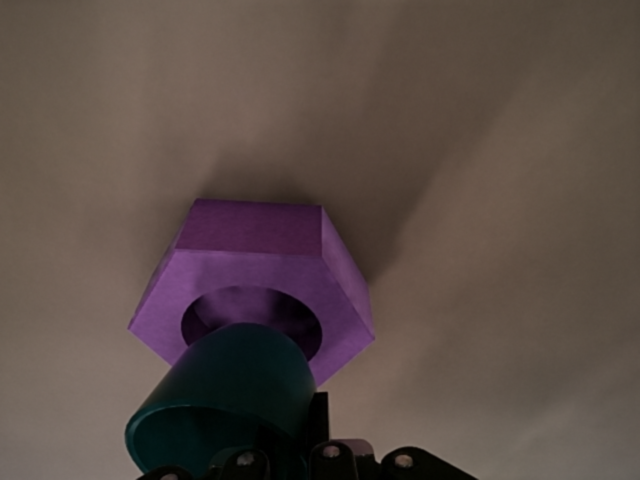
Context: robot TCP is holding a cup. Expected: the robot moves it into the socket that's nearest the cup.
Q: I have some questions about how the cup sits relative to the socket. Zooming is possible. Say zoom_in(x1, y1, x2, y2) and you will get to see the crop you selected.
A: zoom_in(100, 160, 420, 480)
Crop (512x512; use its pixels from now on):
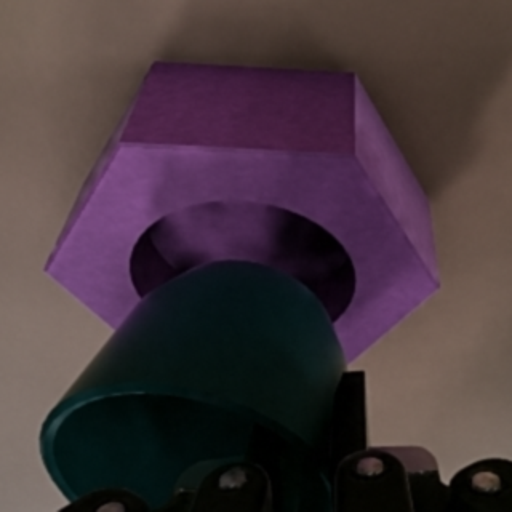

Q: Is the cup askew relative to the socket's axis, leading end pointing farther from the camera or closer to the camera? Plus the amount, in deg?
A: farther, 4.8 deg

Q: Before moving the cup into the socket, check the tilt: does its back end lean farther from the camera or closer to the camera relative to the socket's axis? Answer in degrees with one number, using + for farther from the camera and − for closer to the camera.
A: -4.8

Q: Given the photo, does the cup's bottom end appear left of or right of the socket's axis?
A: right

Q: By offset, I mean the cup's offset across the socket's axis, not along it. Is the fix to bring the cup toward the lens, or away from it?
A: Toward the lens, 9.4 mm.

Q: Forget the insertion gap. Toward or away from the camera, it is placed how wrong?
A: Too far away from the camera
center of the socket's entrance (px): (243, 281)
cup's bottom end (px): (249, 322)
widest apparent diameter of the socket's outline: 226 px
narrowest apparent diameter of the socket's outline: 144 px
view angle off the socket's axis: 51.7 deg
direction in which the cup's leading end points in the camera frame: [0.14, -0.52, 0.84]
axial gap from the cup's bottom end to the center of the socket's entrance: 5.8 mm
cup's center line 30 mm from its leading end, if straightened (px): (233, 435)
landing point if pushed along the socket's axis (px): (252, 304)
